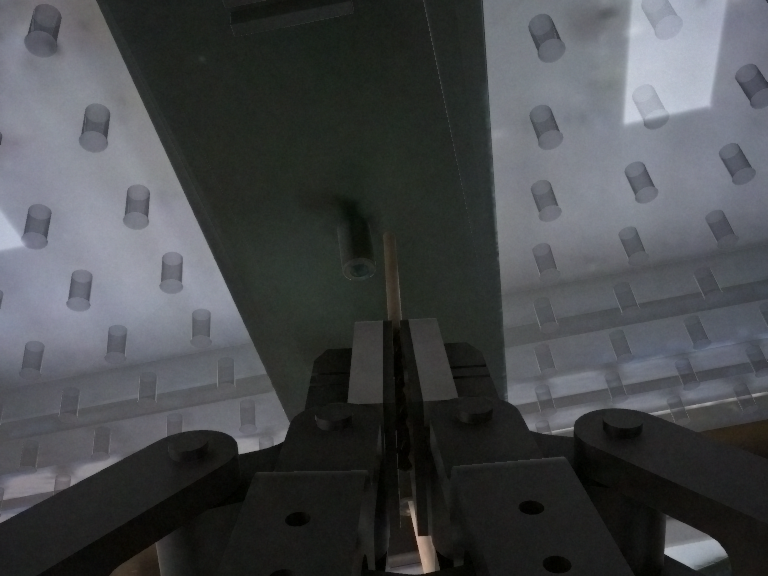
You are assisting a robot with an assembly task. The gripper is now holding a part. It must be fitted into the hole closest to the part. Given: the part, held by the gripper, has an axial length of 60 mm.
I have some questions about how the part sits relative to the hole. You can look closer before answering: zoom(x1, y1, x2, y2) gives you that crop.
zoom(280, 70, 580, 370)
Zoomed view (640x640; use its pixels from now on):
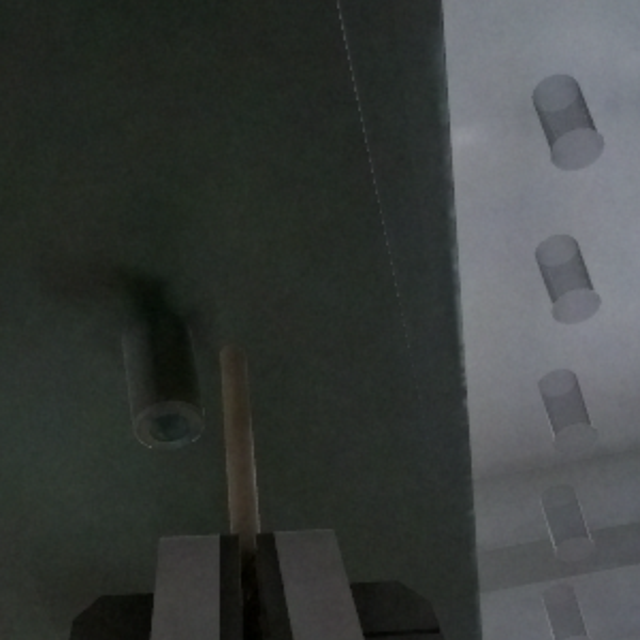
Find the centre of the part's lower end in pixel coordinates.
(233, 352)
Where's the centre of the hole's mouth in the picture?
(169, 428)
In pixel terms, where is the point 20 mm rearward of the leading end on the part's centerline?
(242, 489)
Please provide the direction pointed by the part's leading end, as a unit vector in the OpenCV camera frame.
[-0.04, -0.65, 0.76]
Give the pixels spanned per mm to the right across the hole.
9.2
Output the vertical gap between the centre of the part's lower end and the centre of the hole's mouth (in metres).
0.010
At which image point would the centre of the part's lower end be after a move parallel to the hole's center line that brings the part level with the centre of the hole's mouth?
(220, 282)
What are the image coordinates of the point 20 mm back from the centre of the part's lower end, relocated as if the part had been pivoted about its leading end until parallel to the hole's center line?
(261, 512)
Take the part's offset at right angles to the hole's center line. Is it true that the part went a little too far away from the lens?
No
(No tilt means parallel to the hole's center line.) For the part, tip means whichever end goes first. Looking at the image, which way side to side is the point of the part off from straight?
Right
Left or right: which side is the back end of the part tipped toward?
Left
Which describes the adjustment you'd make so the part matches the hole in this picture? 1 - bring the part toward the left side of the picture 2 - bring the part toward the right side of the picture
1
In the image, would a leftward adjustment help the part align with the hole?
Yes
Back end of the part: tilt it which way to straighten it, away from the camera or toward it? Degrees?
Away from the camera, 10°
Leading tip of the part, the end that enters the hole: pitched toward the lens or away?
Away
